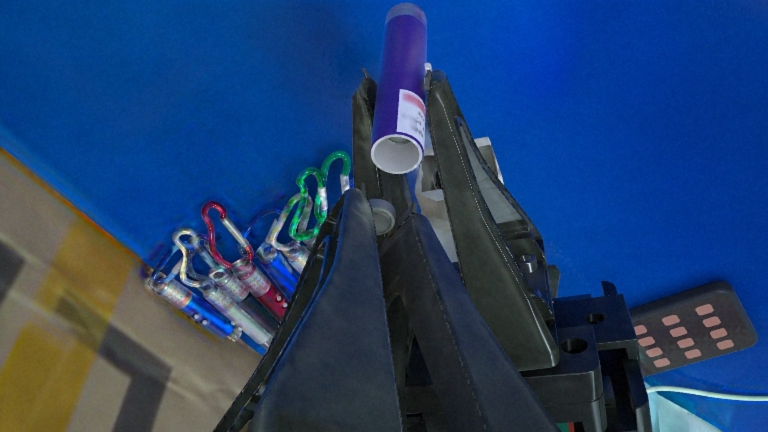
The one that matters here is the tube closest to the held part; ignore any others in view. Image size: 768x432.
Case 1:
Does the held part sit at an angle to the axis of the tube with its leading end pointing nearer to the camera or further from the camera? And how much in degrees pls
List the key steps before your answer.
Leading end at (375, 212)
10 mm back along its center line: (376, 244)
If it were straight, that would be at (373, 245)
The difference has a component of 1.6 px nearer to the camera
At about 3.18 px/mm, that's 1.6 / 3.18 = 0.5 mm
Its back end leans asin(0.5 / 10) = 3° that way, so its leading end points further from the camera
Answer: Further, 3°
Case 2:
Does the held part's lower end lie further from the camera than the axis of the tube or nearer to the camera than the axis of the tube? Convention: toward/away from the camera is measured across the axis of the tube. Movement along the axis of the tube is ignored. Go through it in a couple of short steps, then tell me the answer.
Leading end at (375, 212), tube at (396, 154)
Gap along the axis ≈ 16.7 mm
Pushed straight in, it lands at (379, 163)
Its miss has a component of 9.9 px further from the camera
Scale that way ≈ 3.21 px/mm
Offset = 9.9 / 3.21 = 3.1 mm
Answer: Further
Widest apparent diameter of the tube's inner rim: 46 px
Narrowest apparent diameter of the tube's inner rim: 35 px
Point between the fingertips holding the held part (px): (374, 217)
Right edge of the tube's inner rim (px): (419, 155)
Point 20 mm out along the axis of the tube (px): (393, 214)
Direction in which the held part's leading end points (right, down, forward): [-0.01, -0.68, 0.74]
